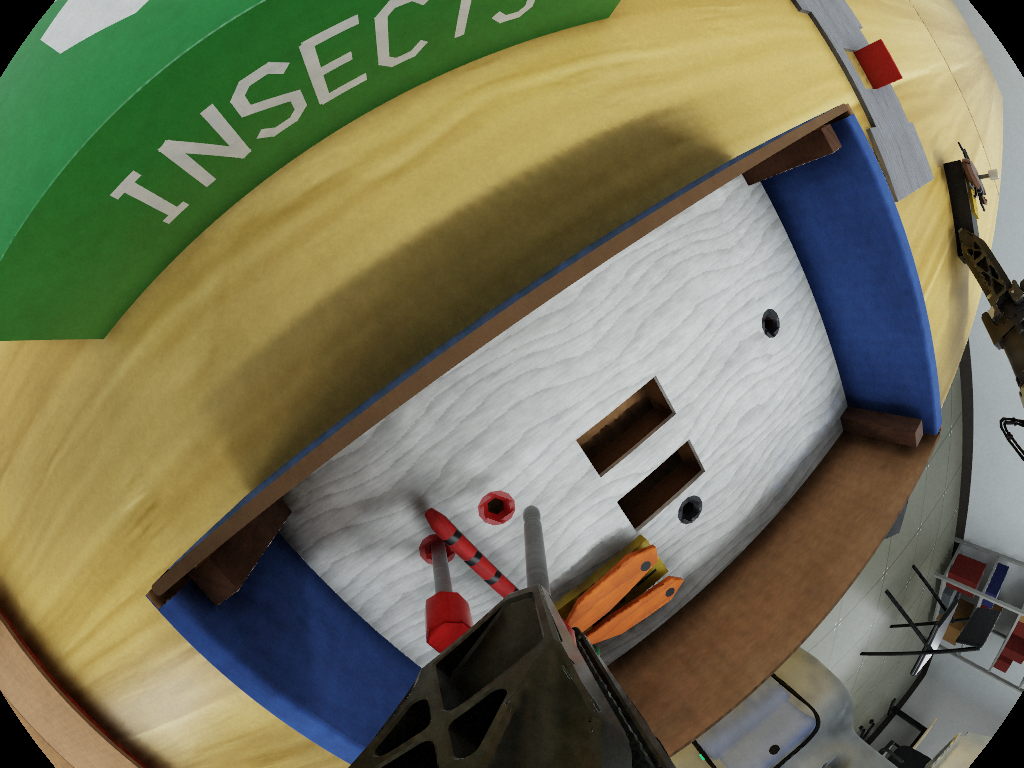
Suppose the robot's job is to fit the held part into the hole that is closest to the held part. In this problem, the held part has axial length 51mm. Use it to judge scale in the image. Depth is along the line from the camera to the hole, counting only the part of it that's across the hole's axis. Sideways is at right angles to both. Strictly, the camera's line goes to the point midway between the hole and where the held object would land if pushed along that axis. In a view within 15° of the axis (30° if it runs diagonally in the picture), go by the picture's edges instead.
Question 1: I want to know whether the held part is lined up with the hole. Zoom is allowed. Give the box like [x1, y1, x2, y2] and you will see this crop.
[450, 420, 630, 600]
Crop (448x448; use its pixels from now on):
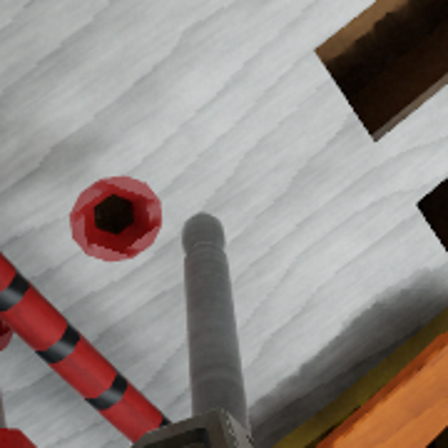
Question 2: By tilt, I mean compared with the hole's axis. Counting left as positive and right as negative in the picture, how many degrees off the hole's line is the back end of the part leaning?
14°
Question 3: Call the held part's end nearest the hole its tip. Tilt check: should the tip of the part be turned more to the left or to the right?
left
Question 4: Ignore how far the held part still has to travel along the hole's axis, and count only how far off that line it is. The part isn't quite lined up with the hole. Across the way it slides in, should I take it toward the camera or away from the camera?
away
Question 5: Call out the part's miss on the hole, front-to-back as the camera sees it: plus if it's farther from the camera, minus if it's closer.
-1.8 mm
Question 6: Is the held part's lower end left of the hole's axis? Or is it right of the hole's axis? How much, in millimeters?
Right, 7.5 mm
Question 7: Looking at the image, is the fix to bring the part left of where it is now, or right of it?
The fix is to bring it left.
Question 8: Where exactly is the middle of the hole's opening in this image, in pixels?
[116, 219]
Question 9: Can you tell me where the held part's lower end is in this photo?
[201, 218]
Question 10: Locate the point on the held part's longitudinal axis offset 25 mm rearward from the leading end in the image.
[217, 384]
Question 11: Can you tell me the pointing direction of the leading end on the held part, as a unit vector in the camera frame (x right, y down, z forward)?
[-0.01, -0.23, 0.97]
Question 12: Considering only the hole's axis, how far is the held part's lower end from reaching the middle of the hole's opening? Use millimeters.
13.2 mm
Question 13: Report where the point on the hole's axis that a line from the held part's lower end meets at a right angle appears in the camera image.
[142, 271]
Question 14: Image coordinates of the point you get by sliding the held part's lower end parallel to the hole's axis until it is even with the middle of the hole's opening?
[169, 172]
